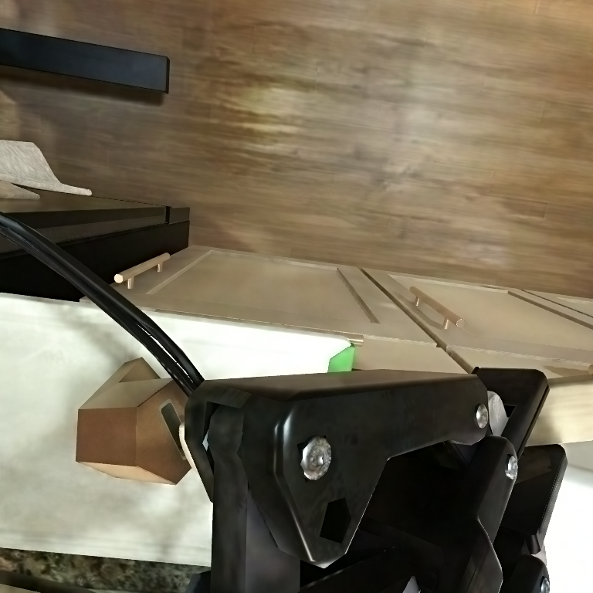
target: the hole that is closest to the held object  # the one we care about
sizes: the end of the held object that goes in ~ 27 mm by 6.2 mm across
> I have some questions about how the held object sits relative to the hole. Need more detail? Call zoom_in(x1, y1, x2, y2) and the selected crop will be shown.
zoom_in(90, 360, 240, 510)
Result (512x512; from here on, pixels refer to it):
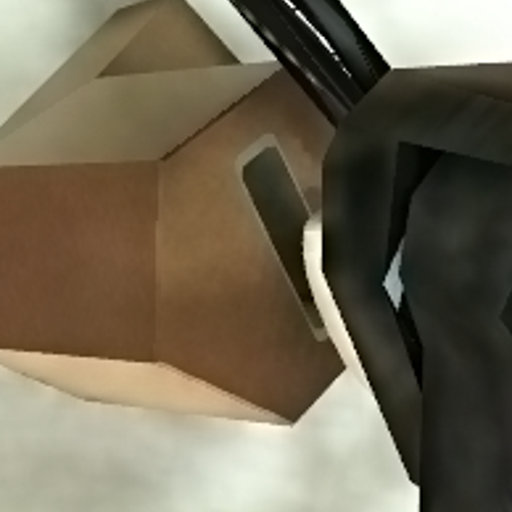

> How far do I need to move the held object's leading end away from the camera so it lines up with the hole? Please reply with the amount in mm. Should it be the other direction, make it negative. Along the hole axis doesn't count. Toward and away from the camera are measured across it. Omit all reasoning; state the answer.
3.0

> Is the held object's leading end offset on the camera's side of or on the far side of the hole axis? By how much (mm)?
camera's side, 3.0 mm

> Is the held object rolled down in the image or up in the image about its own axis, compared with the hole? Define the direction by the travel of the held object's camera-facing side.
up

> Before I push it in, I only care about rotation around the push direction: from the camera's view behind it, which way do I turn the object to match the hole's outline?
Counterclockwise

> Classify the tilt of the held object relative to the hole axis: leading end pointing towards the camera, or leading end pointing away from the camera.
towards

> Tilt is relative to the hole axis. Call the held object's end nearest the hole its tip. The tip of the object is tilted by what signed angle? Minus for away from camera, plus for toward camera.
+8.0°

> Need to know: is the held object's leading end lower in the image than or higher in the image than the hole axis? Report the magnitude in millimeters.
lower, 8.5 mm

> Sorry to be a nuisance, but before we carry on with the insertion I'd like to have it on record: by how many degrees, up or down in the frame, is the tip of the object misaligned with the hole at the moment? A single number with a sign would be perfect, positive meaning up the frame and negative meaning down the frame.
-6.0°
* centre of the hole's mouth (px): (295, 237)
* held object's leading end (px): (328, 302)
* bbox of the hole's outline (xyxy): [242, 145, 347, 327]
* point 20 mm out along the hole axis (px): (391, 238)
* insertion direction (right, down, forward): [-0.83, 0.17, 0.53]
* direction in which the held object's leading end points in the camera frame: [-0.90, 0.23, 0.38]
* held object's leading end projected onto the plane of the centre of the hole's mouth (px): (270, 299)
